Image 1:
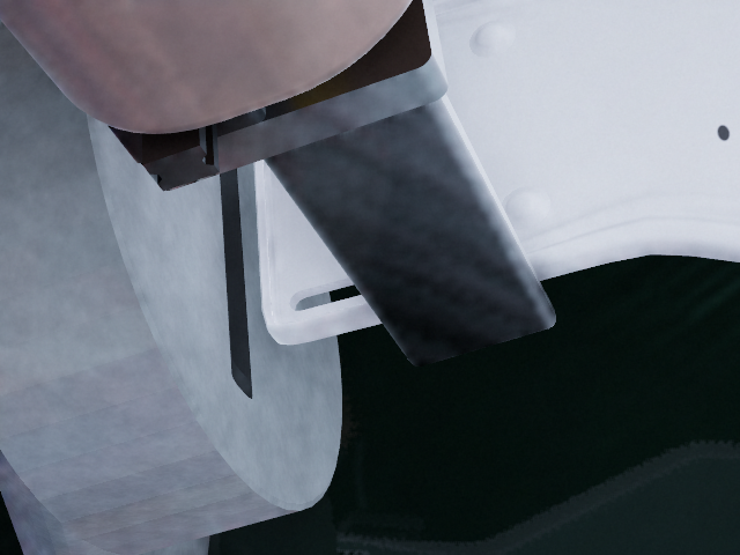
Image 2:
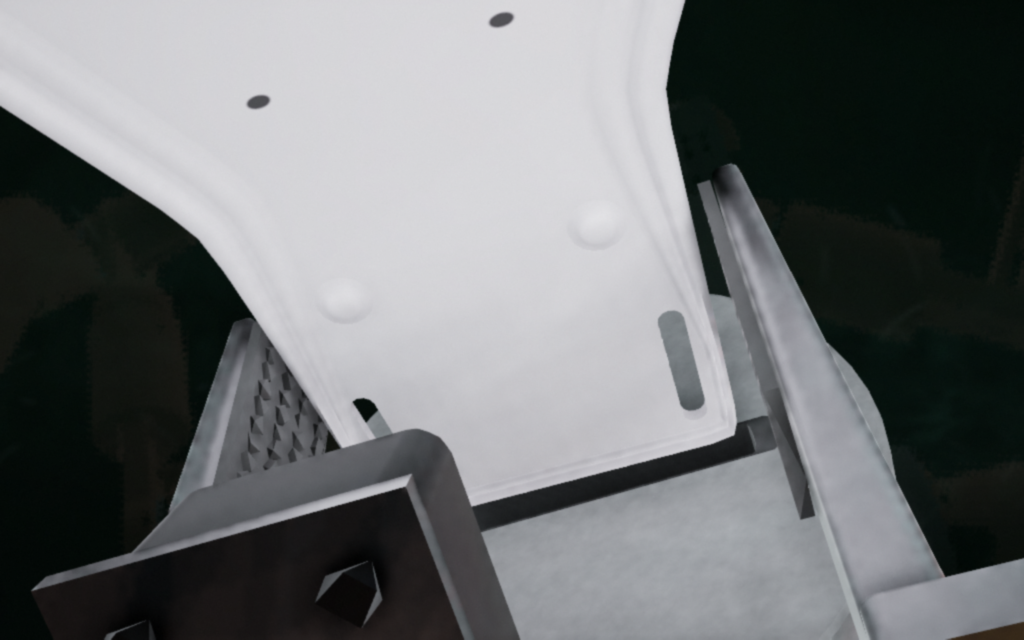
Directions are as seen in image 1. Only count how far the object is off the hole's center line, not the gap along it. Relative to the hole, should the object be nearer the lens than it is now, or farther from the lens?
Farther
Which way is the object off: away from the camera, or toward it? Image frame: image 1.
toward
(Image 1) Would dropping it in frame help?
Yes
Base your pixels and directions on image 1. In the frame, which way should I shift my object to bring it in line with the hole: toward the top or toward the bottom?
bottom
